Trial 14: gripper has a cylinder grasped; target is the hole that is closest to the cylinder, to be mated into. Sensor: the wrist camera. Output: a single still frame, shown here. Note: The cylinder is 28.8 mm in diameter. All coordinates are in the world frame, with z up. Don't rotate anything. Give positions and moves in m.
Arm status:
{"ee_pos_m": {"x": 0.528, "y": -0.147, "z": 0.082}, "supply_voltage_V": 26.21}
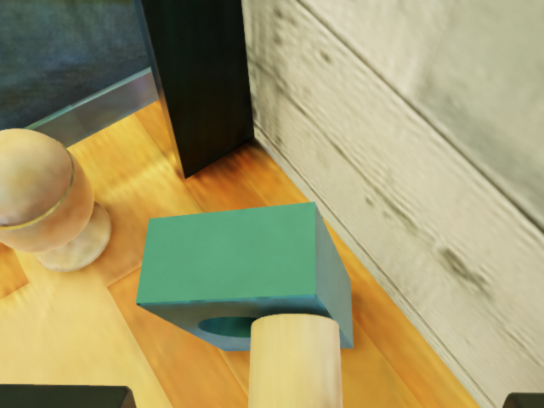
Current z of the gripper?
0.082
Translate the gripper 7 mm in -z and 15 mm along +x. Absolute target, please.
{"x": 0.543, "y": -0.147, "z": 0.075}
